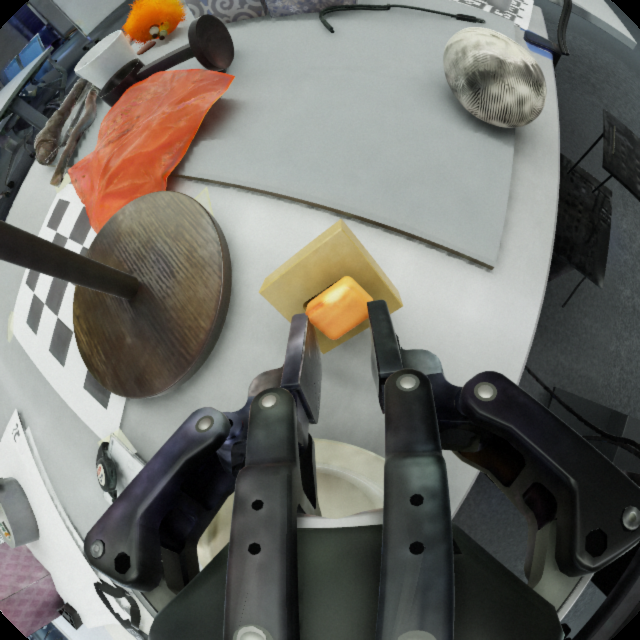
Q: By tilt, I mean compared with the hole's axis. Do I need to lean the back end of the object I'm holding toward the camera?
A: No.
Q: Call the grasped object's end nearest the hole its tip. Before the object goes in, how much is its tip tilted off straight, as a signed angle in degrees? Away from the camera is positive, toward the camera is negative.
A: +9°
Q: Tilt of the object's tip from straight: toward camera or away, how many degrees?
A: Away, 9°
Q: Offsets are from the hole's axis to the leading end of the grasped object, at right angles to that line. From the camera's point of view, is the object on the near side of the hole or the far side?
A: The near side.
